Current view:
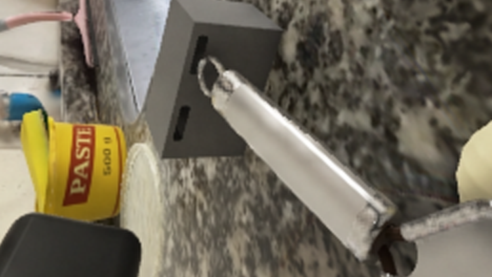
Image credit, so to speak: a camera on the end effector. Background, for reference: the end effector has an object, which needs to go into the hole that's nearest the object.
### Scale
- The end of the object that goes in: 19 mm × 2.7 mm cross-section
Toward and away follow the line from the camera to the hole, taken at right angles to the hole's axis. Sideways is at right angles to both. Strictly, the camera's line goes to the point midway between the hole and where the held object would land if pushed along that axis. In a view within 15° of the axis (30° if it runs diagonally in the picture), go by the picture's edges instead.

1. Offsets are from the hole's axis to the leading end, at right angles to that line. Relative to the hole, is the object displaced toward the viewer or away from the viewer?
Away from the viewer
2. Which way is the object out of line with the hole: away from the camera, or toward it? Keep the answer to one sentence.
It is out of line away from the camera.
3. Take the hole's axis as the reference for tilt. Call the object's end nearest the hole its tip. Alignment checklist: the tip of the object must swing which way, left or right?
right
